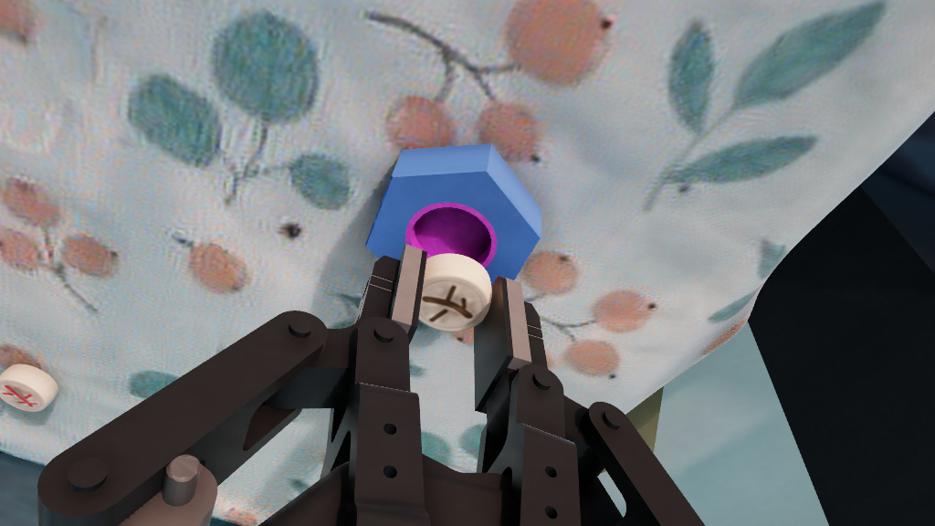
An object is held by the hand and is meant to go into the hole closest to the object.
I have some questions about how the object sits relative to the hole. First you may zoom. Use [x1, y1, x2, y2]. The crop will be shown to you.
[380, 200, 550, 370]
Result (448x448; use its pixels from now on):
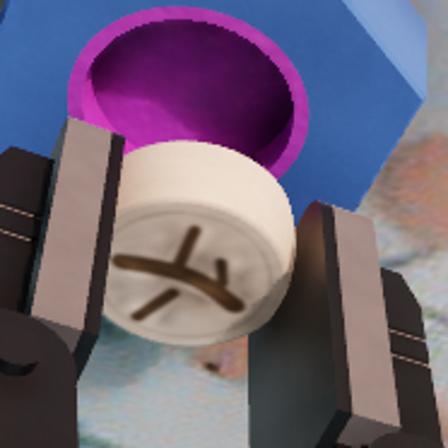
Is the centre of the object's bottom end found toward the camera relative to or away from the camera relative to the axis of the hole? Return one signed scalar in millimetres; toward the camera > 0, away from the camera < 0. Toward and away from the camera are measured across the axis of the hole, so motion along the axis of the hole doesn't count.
-5.5
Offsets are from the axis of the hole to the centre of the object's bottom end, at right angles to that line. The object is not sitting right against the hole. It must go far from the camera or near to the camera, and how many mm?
Near to the camera, by 5.5 mm.
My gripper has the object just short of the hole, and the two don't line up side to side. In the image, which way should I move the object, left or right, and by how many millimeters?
Left, 2.9 mm
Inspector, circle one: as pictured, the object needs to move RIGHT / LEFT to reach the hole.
Left
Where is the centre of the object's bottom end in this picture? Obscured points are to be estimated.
(190, 216)
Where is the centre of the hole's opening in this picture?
(187, 110)
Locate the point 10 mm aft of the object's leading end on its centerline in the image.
(183, 276)
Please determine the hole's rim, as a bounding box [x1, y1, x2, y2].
[81, 20, 293, 194]
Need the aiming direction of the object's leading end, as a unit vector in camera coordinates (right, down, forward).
[0.06, -0.65, 0.75]
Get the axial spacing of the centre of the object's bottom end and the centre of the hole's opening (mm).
13.2 mm
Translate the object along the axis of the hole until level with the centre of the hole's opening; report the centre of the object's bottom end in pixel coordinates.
(203, 150)
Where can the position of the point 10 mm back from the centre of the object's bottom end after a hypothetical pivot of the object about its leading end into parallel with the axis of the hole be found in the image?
(179, 272)
